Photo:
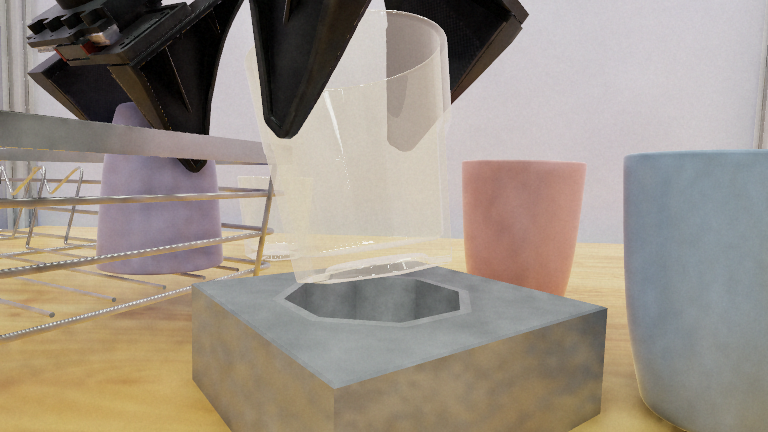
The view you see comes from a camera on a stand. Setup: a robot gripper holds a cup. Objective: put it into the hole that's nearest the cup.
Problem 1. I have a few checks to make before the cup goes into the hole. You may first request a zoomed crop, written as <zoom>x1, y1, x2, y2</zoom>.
<zoom>210, 22, 620, 432</zoom>
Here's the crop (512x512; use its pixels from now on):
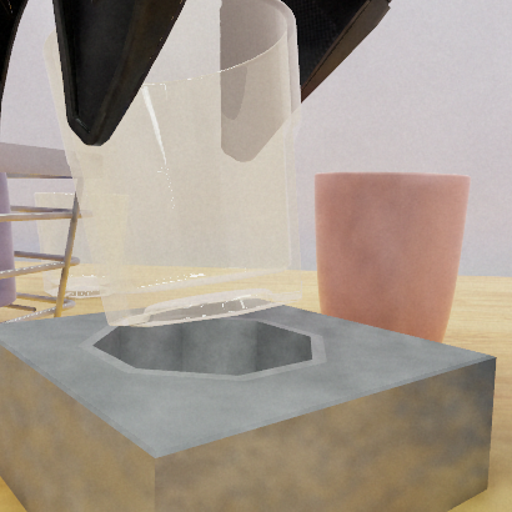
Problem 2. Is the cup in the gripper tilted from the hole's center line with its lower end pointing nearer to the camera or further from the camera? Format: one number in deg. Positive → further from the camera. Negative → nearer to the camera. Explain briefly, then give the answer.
If it were straight, the cup would be seen about 79° from end-on
It's seen about 85° from end-on
Its tail end leans 85 - 79 = 6° further from the camera, so its lower end points nearer to the camera
So: -6
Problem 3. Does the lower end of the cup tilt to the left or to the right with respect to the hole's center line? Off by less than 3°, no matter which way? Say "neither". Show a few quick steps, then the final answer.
Lower end at [209, 309]
50 mm back along its center line: [188, 161]
If it were straight, that would be at [213, 158]
The difference has a component of 25.4 px to the left
At about 3.01 px/mm, that's 25.4 / 3.01 = 8.4 mm
Its tail end leans asin(8.4 / 50) = 10° that way, so its lower end points to the right
So: right
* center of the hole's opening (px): [206, 340]
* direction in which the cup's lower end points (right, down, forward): [0.14, 0.99, -0.02]
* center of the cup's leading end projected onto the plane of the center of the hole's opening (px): [208, 340]
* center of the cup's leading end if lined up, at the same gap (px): [207, 308]
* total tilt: 12°
